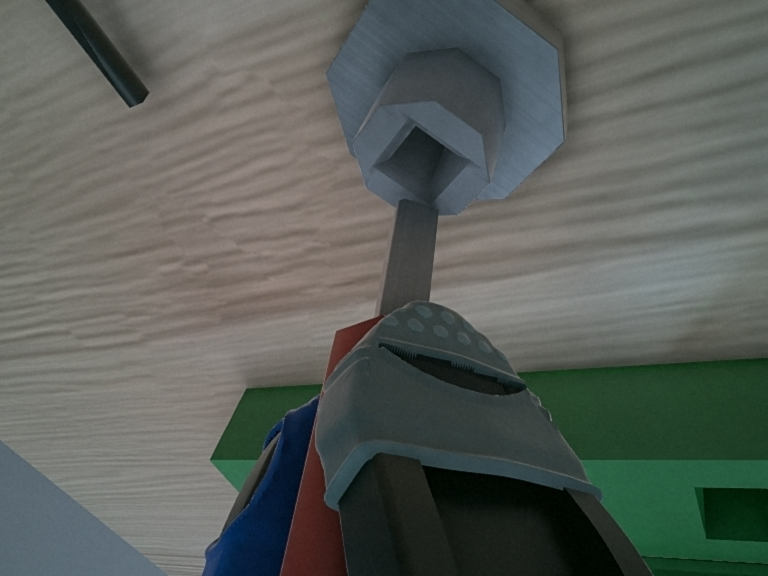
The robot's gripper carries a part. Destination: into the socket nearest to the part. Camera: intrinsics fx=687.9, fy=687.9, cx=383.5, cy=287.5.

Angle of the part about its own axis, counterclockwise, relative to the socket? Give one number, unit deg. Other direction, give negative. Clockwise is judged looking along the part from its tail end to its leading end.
18.9
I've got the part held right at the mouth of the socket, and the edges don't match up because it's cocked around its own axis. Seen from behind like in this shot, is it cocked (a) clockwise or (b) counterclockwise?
b
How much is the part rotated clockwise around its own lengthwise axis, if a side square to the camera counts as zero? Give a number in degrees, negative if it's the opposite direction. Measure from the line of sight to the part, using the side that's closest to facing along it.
7.8
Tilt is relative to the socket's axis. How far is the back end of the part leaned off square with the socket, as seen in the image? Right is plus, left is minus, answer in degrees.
8.3°
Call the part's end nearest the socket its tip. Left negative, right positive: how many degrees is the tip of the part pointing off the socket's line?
-8.3°
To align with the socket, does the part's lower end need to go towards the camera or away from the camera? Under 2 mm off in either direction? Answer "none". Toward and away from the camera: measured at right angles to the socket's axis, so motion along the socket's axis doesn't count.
towards
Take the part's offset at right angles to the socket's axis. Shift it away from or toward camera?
Toward
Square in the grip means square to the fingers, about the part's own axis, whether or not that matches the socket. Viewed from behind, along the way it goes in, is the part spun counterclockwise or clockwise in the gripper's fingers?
counterclockwise
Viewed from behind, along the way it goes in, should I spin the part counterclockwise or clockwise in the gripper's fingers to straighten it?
clockwise
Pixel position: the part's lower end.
[414, 213]
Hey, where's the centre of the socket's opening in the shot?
[420, 163]
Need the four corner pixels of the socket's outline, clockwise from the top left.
[410, 121], [466, 160], [429, 201], [376, 165]
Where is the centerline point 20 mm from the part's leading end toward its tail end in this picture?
[403, 290]
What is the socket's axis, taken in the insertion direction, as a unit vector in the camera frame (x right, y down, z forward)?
[0.26, -0.68, 0.68]
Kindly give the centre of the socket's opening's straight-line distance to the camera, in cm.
12.5 cm
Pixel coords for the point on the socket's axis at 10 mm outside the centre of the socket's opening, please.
[406, 196]
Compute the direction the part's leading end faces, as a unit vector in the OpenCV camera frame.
[0.12, -0.71, 0.69]
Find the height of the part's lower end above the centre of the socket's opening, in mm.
3.3 mm
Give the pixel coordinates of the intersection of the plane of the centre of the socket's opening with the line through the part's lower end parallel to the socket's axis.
[418, 203]
